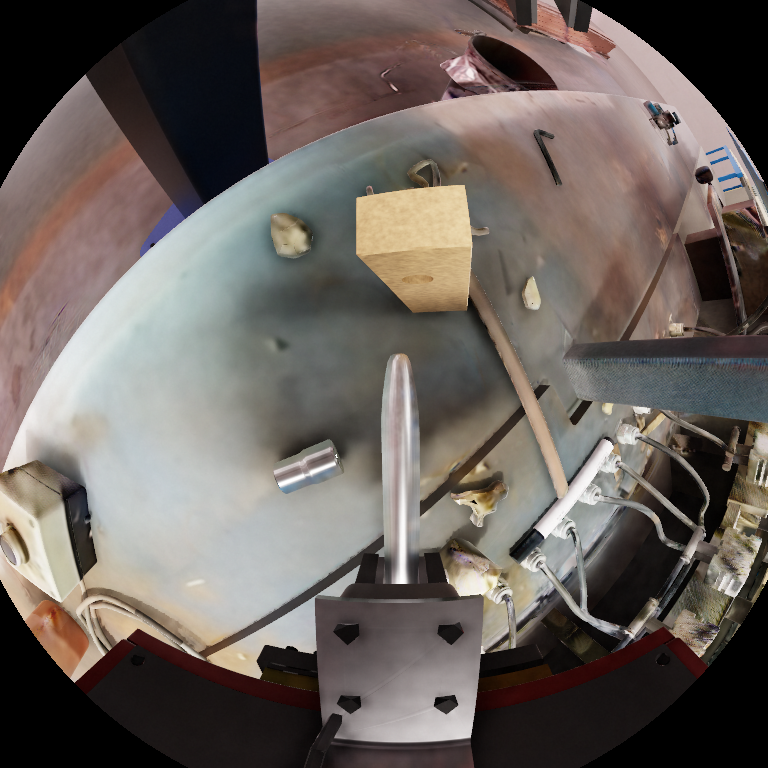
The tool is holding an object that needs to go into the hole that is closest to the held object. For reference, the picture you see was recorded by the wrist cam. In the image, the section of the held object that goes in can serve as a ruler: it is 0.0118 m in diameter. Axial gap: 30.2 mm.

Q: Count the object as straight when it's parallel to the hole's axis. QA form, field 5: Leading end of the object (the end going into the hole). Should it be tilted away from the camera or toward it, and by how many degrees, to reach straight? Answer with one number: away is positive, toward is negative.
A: -6°
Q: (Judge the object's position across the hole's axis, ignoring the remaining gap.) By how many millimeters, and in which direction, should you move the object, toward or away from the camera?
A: 3 mm away from the camera
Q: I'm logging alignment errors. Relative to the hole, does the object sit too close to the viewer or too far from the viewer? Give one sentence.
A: It sits too close to the viewer.
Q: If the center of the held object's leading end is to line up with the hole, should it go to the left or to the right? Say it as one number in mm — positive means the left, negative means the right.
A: -8
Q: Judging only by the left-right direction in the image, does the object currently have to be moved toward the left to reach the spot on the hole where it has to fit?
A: No
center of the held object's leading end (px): (398, 354)
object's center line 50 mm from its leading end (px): (400, 483)
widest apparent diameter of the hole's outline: 32 px
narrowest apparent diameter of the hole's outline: 9 px
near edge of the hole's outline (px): (418, 274)
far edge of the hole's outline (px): (417, 283)
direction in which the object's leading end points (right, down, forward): [-0.01, -1.00, 0.04]
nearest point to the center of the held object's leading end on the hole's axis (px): (420, 354)
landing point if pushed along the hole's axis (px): (396, 278)
